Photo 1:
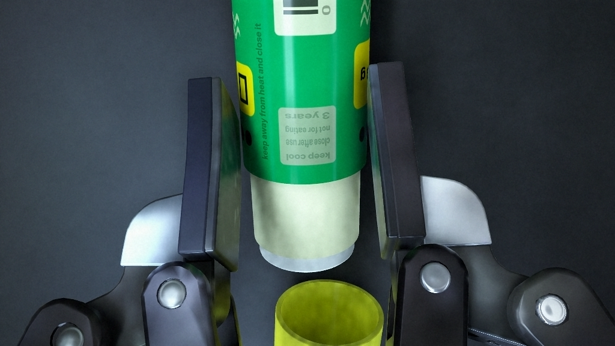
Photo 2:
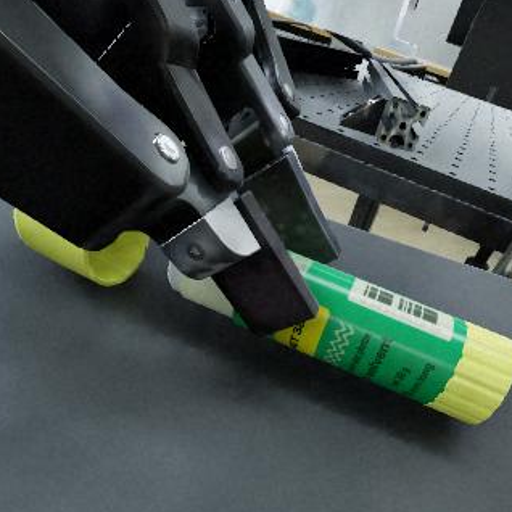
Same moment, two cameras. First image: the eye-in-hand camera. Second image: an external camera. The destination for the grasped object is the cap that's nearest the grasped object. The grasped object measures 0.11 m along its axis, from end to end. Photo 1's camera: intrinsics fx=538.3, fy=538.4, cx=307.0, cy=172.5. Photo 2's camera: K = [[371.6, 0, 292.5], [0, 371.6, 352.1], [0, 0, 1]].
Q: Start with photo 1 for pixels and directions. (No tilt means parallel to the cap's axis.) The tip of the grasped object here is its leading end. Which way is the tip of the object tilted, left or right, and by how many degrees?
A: Right, 4.5 degrees

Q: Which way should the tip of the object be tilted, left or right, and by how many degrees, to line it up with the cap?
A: Left, 4.5 degrees

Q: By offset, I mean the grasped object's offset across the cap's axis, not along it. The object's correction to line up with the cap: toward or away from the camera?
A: Away

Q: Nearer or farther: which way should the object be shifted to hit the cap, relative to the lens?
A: Farther

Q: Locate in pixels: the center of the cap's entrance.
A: [329, 310]

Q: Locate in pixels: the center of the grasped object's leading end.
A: [307, 246]

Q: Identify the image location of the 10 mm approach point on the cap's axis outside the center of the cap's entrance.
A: [332, 281]

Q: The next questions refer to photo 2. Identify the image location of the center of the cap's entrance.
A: [120, 245]

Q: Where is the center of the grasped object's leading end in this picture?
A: [187, 256]

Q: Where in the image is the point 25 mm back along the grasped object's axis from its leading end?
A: [252, 283]

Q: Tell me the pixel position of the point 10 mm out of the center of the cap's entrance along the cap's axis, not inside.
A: [144, 257]

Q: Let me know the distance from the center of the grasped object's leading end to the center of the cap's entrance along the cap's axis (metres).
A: 0.0219

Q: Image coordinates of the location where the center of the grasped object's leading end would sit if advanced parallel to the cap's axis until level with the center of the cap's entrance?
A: [135, 232]

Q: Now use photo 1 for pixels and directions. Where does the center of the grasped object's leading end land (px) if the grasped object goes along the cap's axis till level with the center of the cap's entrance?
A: [302, 314]
